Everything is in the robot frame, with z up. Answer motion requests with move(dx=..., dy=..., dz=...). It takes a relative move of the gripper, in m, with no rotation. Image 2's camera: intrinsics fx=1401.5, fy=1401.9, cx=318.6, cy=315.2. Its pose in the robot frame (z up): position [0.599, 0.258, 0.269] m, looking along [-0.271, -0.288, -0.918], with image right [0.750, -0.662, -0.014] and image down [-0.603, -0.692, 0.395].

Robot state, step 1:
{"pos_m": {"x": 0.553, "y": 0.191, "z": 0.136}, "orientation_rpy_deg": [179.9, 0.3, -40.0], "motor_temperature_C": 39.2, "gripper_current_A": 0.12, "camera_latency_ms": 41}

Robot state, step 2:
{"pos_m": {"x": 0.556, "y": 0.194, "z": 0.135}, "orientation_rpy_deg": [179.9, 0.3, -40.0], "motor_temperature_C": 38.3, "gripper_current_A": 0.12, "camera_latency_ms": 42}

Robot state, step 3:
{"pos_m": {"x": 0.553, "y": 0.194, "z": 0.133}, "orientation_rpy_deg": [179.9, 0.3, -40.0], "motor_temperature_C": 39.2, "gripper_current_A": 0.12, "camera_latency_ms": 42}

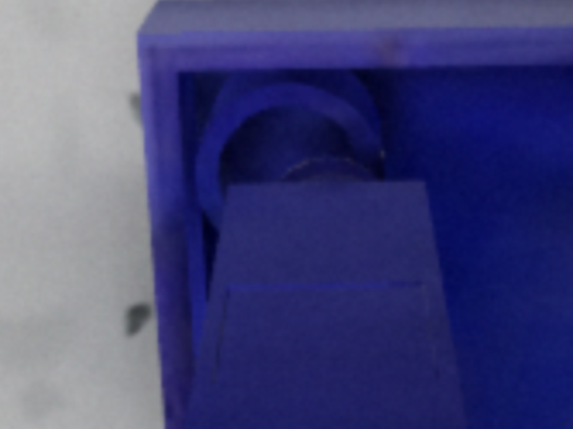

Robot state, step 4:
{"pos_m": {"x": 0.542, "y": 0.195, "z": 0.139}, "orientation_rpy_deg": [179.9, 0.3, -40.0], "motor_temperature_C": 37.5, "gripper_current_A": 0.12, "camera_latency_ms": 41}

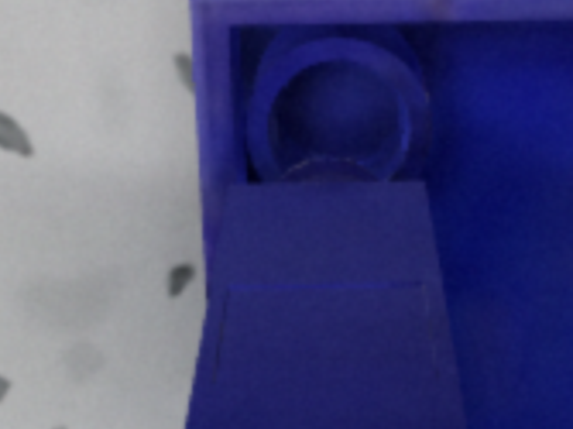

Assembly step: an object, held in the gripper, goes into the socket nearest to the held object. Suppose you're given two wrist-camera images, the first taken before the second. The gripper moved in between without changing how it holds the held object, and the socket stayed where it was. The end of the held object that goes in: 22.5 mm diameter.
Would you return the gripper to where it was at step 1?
move(dx=0.011, dy=-0.004, dz=-0.003)
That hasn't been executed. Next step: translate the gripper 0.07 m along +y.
move(dx=0.000, dy=0.070, dz=0.000)
